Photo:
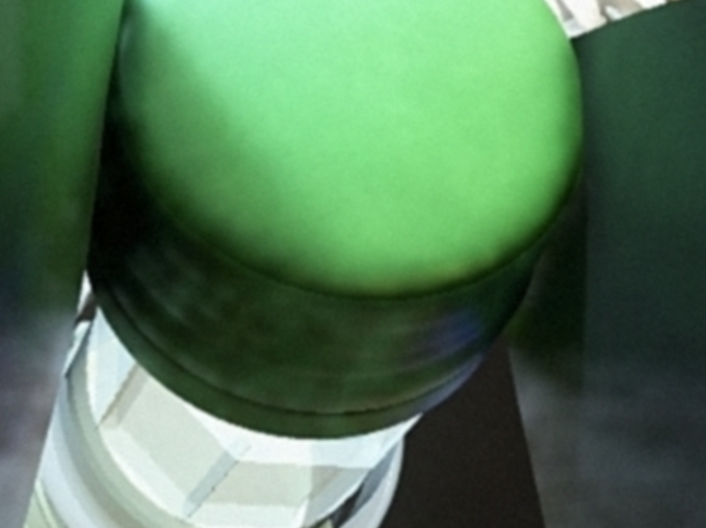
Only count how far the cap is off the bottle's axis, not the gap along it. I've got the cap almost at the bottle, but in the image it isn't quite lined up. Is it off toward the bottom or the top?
top

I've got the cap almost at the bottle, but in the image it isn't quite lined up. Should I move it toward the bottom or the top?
bottom

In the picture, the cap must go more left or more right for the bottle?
More right

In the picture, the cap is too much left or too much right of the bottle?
Too much left

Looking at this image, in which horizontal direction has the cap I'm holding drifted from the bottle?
To the left.

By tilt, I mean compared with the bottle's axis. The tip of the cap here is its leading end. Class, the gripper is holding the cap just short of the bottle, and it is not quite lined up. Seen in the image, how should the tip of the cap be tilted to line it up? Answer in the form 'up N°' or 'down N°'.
up 2.1°

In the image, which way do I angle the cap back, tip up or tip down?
Tip up

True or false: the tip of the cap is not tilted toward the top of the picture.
True

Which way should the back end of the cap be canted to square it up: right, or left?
It should be canted right.

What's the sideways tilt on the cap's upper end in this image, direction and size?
Left, 7.2°
